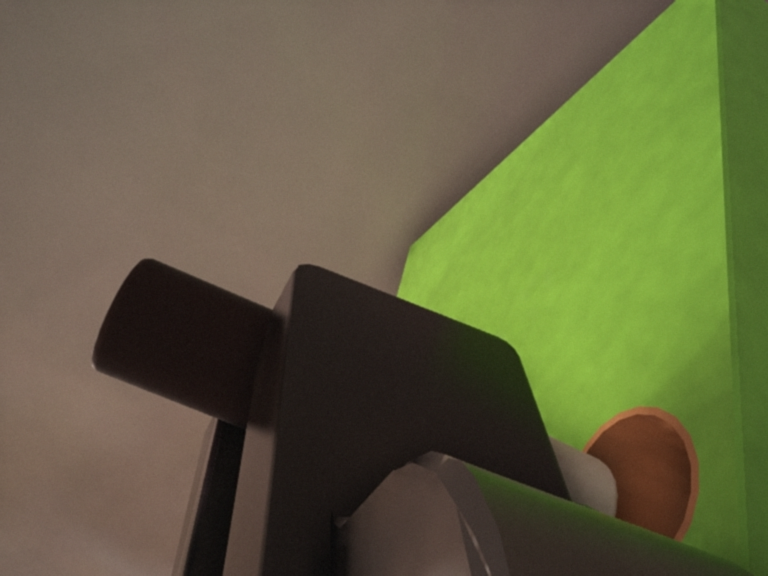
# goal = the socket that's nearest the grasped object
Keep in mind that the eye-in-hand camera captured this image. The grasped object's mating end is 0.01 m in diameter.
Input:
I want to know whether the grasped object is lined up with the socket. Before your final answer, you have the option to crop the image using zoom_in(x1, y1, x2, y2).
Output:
zoom_in(480, 296, 760, 576)
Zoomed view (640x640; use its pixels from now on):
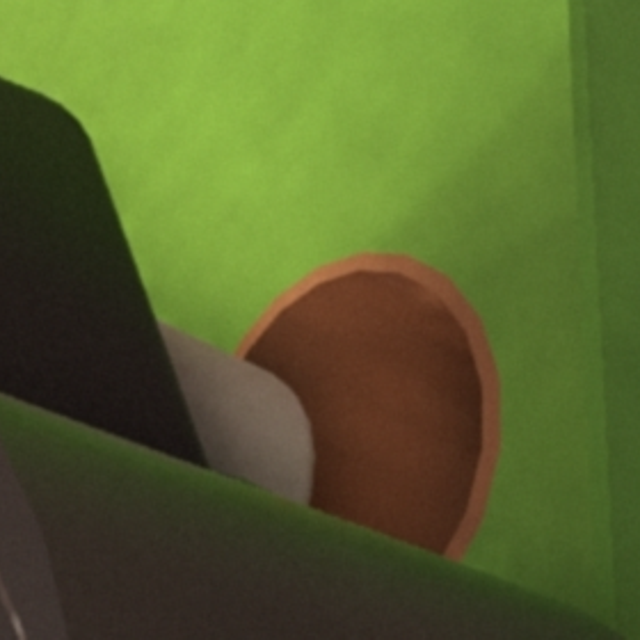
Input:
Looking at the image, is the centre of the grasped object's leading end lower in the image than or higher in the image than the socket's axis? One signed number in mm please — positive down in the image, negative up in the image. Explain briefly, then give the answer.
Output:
Leading end at [238, 496], socket at [330, 447]
Gap along the axis ≈ 2.9 mm
Pushed straight in, it lands at [293, 519]
Its miss has a component of 80.9 px down in the image
Scale that way ≈ 24.92 px/mm
Offset = 80.9 / 24.92 = 3.2 mm
Final answer: 3.2
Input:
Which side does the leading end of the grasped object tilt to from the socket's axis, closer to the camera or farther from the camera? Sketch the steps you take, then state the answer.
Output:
If it were straight, the grasped object would be seen about 52° from end-on
It's seen about 57° from end-on
Its tail end leans 57 - 52 = 5° farther from the camera, so its leading end points closer to the camera
Final answer: closer
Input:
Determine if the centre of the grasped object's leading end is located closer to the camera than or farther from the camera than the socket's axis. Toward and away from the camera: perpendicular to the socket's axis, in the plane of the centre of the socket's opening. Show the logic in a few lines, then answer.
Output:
Leading end at [238, 496], socket at [330, 447]
Gap along the axis ≈ 2.9 mm
Pushed straight in, it lands at [293, 519]
Its miss has a component of 10.5 px farther from the camera
Scale that way ≈ 17.14 px/mm
Offset = 10.5 / 17.14 = 0.6 mm
Final answer: farther
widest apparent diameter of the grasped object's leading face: 251 px
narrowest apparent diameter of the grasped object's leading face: 146 px
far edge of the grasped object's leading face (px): [176, 466]
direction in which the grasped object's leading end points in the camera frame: [0.88, 0.44, 0.20]
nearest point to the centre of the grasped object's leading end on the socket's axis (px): [275, 423]
